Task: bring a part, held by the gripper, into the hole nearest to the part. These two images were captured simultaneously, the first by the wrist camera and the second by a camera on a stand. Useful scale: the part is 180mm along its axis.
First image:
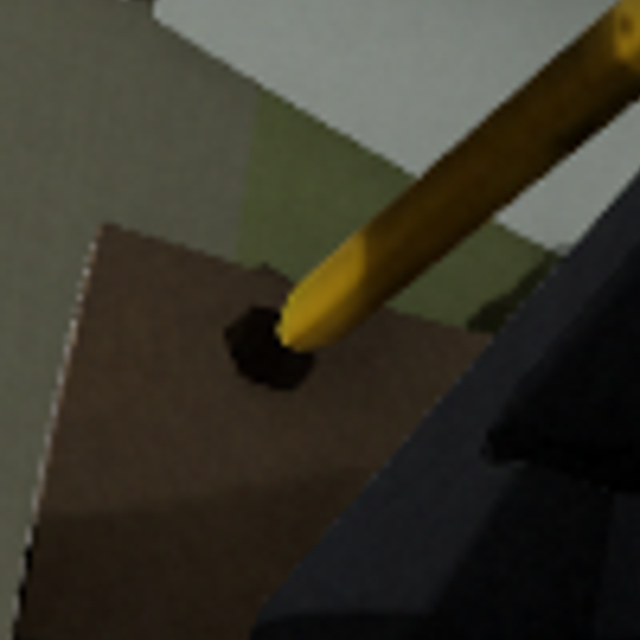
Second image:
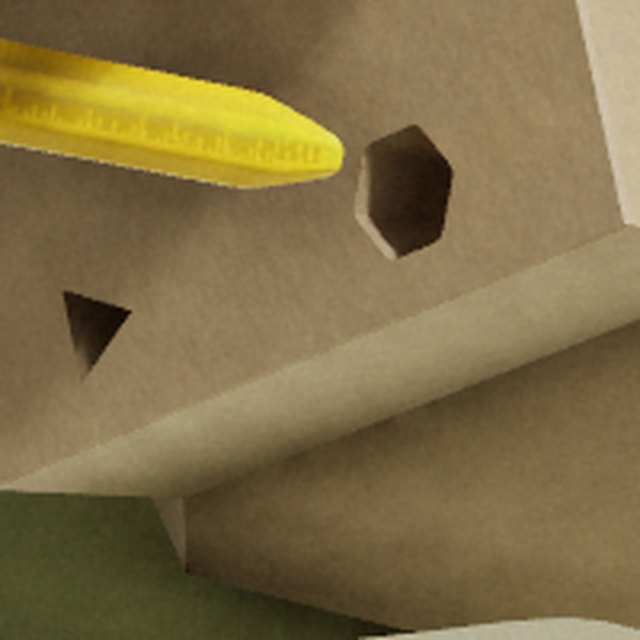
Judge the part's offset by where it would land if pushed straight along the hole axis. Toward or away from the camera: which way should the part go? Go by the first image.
Away from the camera
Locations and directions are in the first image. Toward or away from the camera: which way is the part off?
Toward the camera
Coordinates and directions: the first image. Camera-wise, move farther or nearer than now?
Farther
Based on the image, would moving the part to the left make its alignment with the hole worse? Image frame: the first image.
No
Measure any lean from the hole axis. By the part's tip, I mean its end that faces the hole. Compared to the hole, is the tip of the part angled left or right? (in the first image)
Left.
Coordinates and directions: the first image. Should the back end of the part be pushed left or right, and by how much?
Left, 13°
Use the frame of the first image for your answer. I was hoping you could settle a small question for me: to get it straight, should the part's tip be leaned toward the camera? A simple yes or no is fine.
Yes
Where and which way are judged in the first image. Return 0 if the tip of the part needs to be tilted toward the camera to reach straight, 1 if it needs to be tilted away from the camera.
0
